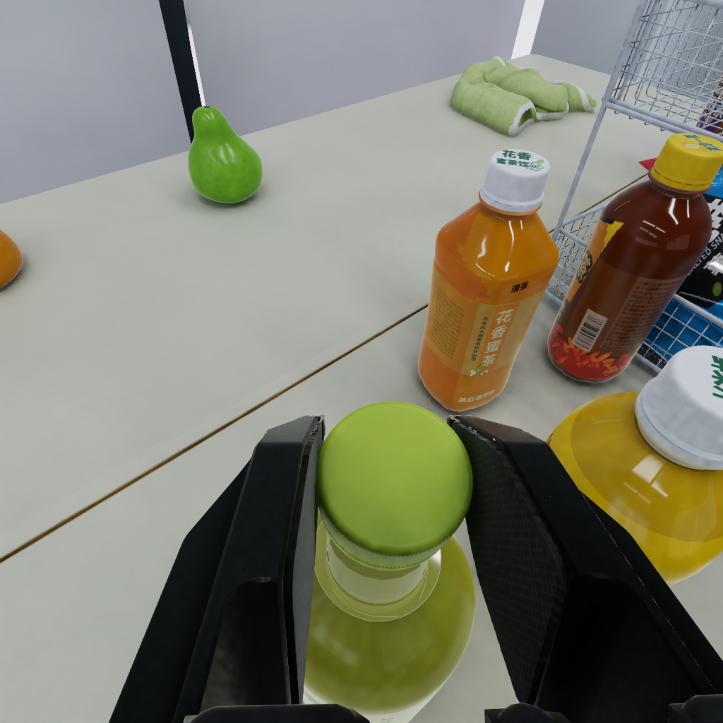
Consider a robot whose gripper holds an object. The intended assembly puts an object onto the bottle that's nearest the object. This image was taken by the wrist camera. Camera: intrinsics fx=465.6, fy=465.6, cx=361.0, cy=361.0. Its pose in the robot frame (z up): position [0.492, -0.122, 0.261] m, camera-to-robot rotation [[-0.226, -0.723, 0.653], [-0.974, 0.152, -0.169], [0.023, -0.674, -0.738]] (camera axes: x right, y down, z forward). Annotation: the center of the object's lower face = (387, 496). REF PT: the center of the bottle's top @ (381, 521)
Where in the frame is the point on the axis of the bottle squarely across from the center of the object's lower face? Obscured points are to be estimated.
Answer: (382, 510)
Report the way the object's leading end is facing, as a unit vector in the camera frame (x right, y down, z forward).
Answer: [-0.03, 0.51, 0.86]
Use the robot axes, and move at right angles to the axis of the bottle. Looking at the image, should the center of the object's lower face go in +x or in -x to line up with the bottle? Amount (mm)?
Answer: -x, 2.7 mm
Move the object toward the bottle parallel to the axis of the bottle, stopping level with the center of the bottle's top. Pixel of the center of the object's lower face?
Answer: (386, 508)
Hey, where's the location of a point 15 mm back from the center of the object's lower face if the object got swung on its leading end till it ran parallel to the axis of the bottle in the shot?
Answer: (392, 460)
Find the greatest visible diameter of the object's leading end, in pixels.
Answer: 140 px
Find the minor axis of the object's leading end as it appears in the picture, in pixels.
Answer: 135 px
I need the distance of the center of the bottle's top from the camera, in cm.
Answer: 10.8 cm
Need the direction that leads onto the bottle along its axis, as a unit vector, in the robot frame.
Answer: [0.00, 0.00, -1.00]
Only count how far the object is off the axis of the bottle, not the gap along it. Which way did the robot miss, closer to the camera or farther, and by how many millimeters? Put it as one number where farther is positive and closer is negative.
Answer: +3.2 mm
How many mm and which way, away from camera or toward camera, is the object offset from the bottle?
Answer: 3.2 mm away from the camera.
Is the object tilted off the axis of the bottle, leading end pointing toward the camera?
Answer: no
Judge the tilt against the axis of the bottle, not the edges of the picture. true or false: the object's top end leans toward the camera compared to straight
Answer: true
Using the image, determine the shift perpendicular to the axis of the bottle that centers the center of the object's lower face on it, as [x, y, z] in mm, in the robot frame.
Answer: [-2.7, 1.8, 0.0]
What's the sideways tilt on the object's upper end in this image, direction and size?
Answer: Right, 2°
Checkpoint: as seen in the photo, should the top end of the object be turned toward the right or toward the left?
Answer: left
